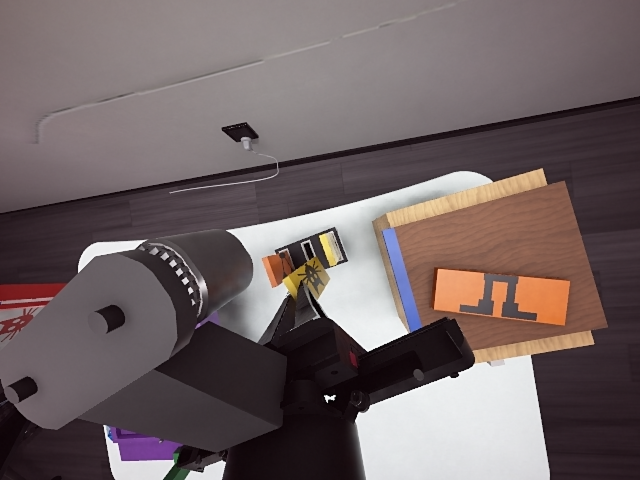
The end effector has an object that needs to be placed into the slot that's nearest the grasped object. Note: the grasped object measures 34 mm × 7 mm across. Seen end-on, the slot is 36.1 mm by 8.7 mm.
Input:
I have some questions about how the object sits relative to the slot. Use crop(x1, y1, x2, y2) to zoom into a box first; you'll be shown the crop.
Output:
crop(270, 220, 370, 320)
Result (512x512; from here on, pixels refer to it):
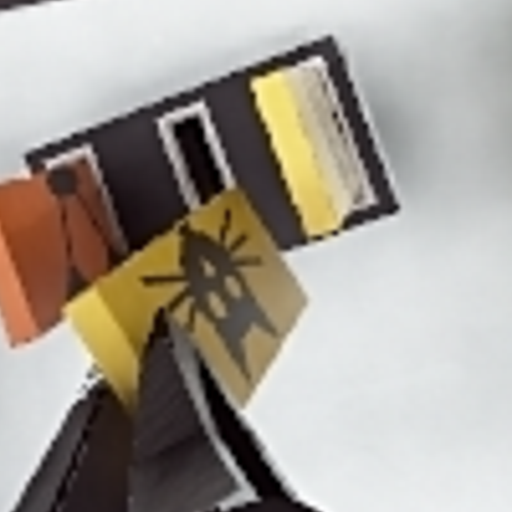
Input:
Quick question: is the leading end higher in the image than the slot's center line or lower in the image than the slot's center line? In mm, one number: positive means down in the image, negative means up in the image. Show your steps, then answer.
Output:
Leading end at (262, 249), slot at (206, 182)
Gap along the axis ≈ 22.2 mm
Pushed straight in, it lands at (274, 235)
Its miss has a component of 51.9 px down in the image
Scale that way ≈ 3.71 px/mm
Offset = 51.9 / 3.71 = 14.0 mm
=> 14.0
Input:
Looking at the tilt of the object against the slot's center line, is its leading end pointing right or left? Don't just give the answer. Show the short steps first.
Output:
Leading end at (262, 249)
50 mm back along its center line: (206, 309)
If it were straight, that would be at (226, 291)
The difference has a component of 20.7 px left
At about 4.97 px/mm, that's 20.7 / 4.97 = 4.2 mm
Its tail end leans asin(4.2 / 50) = 5° that way, so its leading end points right
=> Right
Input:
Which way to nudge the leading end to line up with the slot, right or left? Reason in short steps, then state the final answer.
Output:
Leading end at (262, 249), slot at (206, 182)
Gap along the axis ≈ 22.2 mm
Pushed straight in, it lands at (274, 235)
Its miss has a component of 67.8 px right
Scale that way ≈ 3.68 px/mm
Offset = 67.8 / 3.68 = 18.4 mm
=> Left
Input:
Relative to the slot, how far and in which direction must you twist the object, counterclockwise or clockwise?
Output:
Twist it 11° clockwise.
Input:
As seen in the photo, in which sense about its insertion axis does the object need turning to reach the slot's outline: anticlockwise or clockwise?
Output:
clockwise
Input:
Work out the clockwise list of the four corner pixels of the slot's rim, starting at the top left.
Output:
(163, 123), (198, 109), (249, 241), (213, 254)
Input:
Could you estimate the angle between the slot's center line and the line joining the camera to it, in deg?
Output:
13°
